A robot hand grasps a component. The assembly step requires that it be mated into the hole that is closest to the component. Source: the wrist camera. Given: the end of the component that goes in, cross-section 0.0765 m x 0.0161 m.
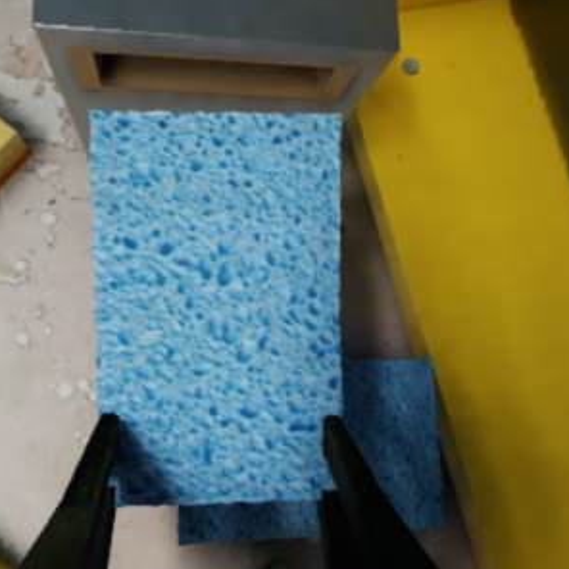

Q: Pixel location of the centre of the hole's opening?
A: [215, 77]

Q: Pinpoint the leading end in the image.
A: [215, 120]

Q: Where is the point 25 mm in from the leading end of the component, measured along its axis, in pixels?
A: [216, 198]

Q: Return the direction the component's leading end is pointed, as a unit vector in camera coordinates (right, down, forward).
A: [-0.02, -1.00, -0.02]

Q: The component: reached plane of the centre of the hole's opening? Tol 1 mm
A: no

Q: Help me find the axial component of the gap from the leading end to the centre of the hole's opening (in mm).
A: 17.5

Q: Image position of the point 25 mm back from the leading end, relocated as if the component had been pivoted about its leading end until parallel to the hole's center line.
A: [215, 195]

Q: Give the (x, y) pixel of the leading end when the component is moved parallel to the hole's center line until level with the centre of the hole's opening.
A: [214, 69]

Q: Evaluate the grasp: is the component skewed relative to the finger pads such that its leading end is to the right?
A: no

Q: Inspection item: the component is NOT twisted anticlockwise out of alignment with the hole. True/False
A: False

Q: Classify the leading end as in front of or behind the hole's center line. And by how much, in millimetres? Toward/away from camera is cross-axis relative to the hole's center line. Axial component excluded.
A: 3.9 mm in front

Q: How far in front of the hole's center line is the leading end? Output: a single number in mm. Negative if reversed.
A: 3.9

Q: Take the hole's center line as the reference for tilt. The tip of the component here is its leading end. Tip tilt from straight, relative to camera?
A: 9° toward the camera.
